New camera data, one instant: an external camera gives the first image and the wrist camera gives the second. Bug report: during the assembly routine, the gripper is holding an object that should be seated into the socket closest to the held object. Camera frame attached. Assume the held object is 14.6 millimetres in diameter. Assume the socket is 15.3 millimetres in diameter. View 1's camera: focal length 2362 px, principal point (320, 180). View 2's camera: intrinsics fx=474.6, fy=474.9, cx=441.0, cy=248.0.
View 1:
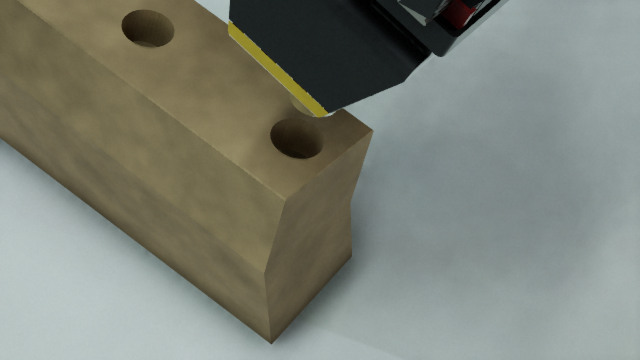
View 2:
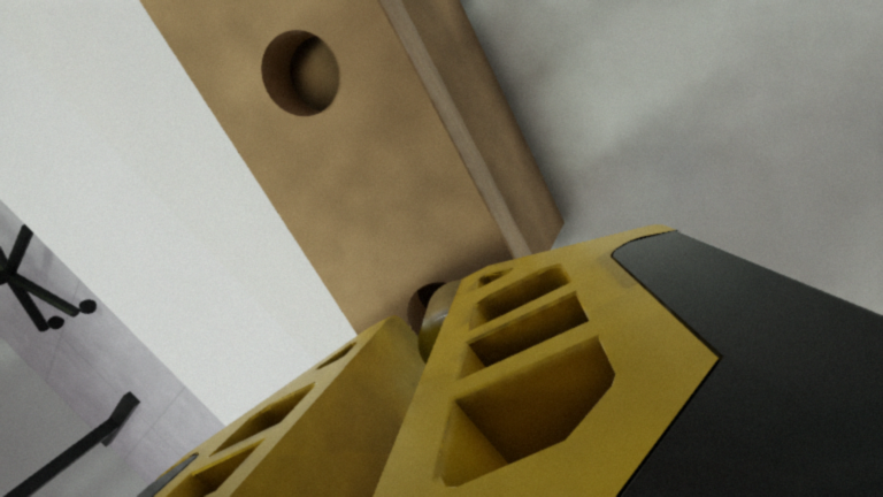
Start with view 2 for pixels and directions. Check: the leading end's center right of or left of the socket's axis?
right
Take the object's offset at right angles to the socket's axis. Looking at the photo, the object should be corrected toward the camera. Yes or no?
No
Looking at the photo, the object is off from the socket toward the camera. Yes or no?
Yes
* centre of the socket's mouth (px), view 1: (297, 138)
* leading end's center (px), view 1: (314, 99)
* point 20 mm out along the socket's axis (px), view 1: (311, 88)
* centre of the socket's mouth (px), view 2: (441, 314)
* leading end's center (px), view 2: (464, 312)
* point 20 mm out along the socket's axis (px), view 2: (428, 367)
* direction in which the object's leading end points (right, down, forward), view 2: [0.11, -0.33, 0.94]
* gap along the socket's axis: 0.90 cm
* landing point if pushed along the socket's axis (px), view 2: (467, 293)
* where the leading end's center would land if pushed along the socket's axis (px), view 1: (308, 121)
